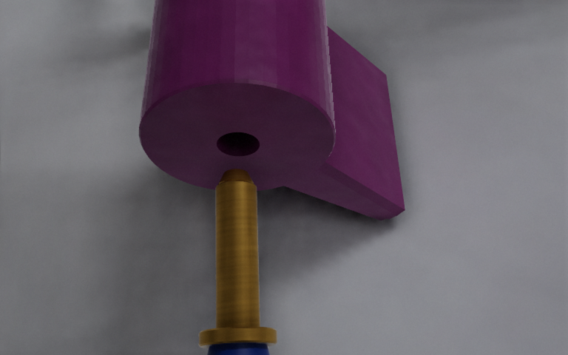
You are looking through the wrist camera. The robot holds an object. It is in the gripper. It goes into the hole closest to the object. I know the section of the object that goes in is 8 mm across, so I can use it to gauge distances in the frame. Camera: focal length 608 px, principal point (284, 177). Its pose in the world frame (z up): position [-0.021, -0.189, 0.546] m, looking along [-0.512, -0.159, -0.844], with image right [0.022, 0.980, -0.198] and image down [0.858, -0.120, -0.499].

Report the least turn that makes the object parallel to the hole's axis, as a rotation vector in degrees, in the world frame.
[0, -11, 1]

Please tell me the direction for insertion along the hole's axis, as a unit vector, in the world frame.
[-1.00, 0.00, 0.00]

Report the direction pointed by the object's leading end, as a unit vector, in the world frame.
[-0.98, 0.02, 0.19]

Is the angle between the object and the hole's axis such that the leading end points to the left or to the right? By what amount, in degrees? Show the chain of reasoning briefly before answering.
Leading end at (236, 172)
30 mm back along its center line: (238, 328)
If it were straight, that would be at (232, 321)
The difference has a component of 5.5 px to the right
At about 5.72 px/mm, that's 5.5 / 5.72 = 1.0 mm
Its tail end leans asin(1.0 / 30) = 2° that way, so its leading end points to the left
=> 2° left

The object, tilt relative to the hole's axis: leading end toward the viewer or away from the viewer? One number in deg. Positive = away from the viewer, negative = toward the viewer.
-11

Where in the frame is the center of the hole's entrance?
(238, 144)

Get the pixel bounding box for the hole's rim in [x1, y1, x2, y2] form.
[216, 132, 259, 156]

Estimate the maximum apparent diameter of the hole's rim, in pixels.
43

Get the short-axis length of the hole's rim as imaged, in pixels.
24

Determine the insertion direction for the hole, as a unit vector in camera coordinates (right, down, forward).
[-0.02, -0.86, 0.51]

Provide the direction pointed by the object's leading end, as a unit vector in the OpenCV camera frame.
[-0.04, -0.94, 0.34]

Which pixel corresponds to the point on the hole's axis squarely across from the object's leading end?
(237, 171)
